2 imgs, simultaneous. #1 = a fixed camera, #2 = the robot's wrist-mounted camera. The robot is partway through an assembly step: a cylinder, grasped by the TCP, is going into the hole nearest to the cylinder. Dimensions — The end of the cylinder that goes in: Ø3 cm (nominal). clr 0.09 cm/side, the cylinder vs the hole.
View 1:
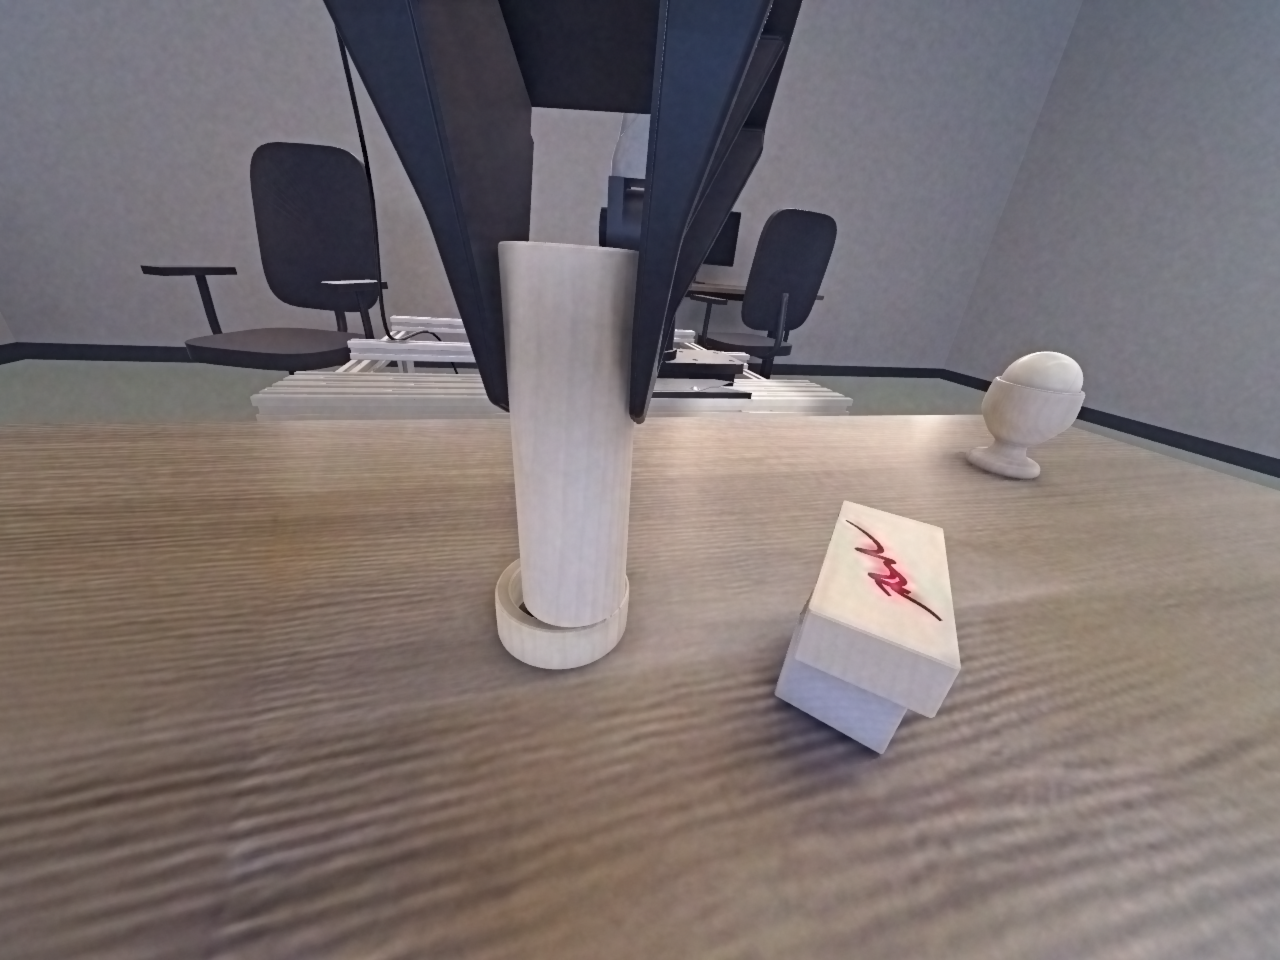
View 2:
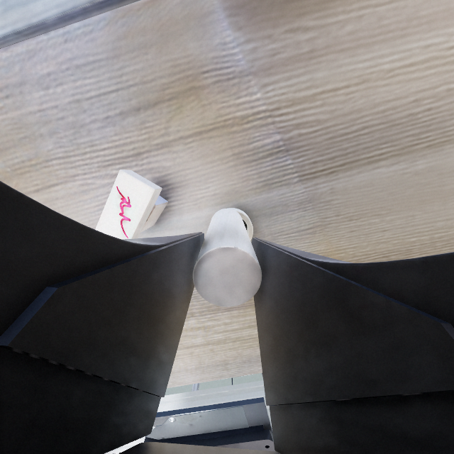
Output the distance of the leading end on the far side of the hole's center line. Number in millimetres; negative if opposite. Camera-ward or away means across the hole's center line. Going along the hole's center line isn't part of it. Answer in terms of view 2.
-8.4
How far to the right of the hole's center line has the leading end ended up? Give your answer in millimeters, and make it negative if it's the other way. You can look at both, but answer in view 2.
-4.4
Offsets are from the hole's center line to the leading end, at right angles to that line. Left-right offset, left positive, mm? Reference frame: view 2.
4.4 mm
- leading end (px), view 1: (574, 590)
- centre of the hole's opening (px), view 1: (564, 582)
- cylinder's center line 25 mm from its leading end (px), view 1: (574, 518)
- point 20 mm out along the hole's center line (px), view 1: (564, 530)
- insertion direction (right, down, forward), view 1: [-0.08, 0.89, 0.44]
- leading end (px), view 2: (226, 224)
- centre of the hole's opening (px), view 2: (231, 231)
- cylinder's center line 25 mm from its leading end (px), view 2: (226, 232)
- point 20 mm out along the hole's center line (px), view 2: (231, 238)
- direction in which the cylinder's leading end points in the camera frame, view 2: [0.00, -0.27, 0.96]
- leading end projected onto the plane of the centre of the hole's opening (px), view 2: (227, 223)
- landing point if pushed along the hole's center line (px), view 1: (574, 601)
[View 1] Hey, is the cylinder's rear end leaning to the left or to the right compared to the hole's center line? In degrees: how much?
1 degree left
